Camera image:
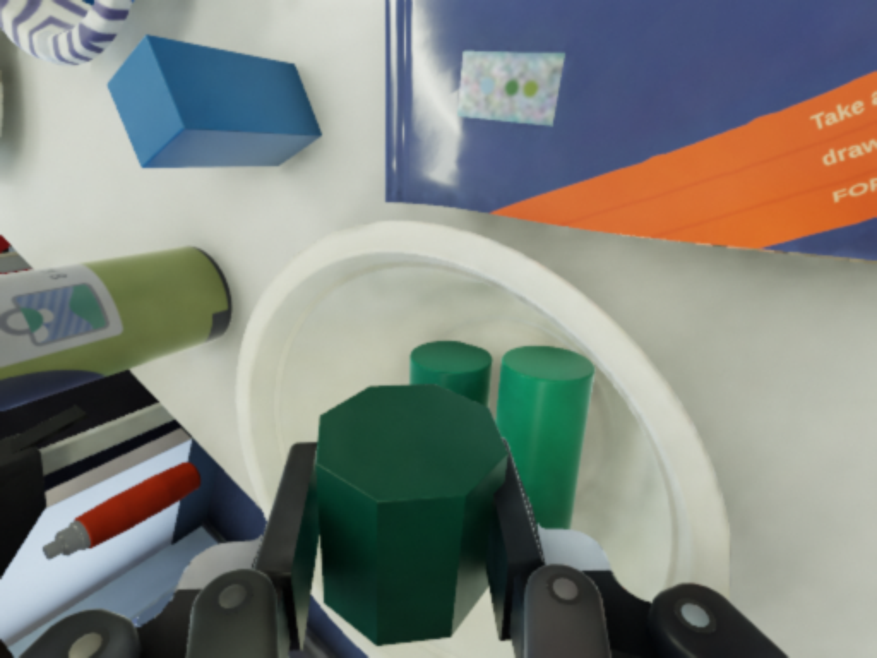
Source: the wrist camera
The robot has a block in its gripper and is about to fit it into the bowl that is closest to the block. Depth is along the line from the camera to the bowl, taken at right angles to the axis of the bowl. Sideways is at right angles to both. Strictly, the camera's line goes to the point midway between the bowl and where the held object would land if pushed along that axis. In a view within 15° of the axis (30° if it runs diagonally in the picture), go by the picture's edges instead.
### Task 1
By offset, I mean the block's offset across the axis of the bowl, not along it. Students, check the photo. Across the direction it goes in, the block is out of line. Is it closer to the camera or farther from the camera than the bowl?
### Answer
Closer

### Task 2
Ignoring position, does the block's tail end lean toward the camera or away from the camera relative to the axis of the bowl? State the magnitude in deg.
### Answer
away, 6.2°

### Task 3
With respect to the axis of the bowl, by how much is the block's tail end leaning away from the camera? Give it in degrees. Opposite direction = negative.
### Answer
6.2

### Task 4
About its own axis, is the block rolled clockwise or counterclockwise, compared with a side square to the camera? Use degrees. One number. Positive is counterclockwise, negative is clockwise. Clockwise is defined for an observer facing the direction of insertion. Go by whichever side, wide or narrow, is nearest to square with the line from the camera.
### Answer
31.7

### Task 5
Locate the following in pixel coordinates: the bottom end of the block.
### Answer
(455, 461)

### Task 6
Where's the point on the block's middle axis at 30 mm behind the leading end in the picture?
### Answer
(374, 535)

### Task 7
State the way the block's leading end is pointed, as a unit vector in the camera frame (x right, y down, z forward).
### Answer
[0.59, -0.32, 0.74]

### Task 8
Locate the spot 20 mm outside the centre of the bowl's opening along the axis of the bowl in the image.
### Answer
(374, 540)

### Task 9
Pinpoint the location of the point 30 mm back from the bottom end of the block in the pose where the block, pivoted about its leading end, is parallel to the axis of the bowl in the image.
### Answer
(382, 531)

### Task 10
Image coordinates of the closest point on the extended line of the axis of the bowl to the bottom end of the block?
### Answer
(408, 508)

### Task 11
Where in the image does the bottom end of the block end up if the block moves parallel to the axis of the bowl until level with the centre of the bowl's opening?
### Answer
(464, 452)
